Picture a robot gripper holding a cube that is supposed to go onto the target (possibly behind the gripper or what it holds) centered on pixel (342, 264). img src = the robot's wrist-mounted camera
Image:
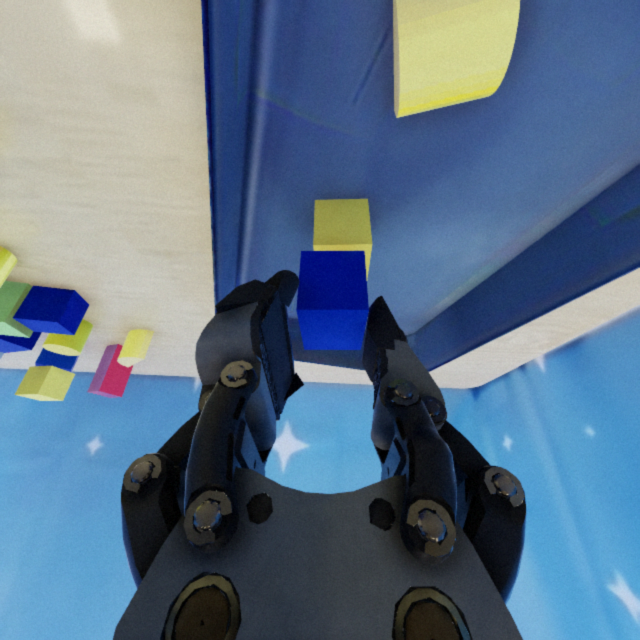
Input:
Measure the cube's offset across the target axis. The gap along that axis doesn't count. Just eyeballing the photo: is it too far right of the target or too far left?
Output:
It's too far left.
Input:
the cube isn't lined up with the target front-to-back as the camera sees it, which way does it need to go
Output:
back, away from the camera
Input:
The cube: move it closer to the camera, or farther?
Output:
Farther
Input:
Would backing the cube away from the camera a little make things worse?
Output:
No
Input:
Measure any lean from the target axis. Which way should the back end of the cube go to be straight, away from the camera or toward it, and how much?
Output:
Away from the camera, 2 degrees.
